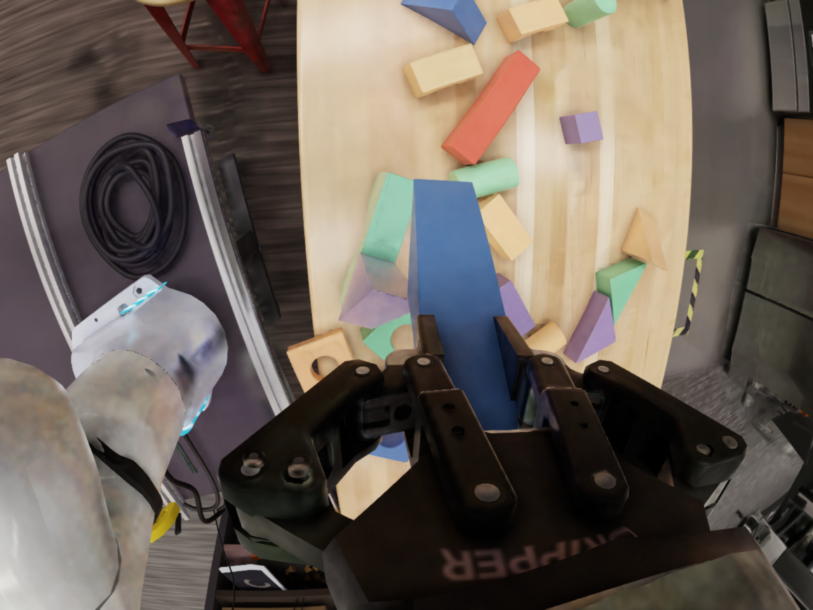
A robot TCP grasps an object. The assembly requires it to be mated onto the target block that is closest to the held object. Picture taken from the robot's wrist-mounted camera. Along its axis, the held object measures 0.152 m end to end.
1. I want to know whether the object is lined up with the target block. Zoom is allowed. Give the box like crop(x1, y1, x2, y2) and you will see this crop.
crop(290, 0, 770, 480)
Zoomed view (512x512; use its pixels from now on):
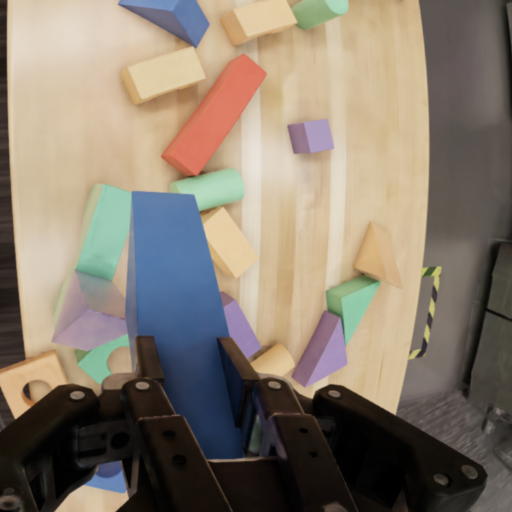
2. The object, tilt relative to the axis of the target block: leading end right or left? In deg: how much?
Right, 9°
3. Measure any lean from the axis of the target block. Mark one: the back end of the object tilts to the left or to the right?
left
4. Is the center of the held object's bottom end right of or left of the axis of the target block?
Right
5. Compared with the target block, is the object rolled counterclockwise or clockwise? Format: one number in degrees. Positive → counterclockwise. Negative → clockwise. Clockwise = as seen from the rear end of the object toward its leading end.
16
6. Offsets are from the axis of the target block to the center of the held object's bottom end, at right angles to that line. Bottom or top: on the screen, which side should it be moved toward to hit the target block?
bottom
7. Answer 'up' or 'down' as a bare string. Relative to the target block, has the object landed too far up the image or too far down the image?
up
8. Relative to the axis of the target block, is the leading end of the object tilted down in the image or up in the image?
Up
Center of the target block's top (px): (108, 232)
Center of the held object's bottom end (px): (158, 255)
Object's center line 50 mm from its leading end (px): (170, 277)
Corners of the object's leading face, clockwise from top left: (131, 190), (194, 194), (183, 317), (124, 314)
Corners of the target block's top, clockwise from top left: (103, 182), (141, 195), (112, 280), (75, 270)
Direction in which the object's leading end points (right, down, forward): [-0.04, -0.36, 0.93]
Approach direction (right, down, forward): [-0.20, -0.30, 0.93]
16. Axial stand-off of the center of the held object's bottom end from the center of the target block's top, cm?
Can't tell exactly from nearly end-on: roughly 14.20 to 18.40 cm. A side view would settle it.
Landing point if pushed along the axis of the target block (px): (113, 230)
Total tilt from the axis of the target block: 9°
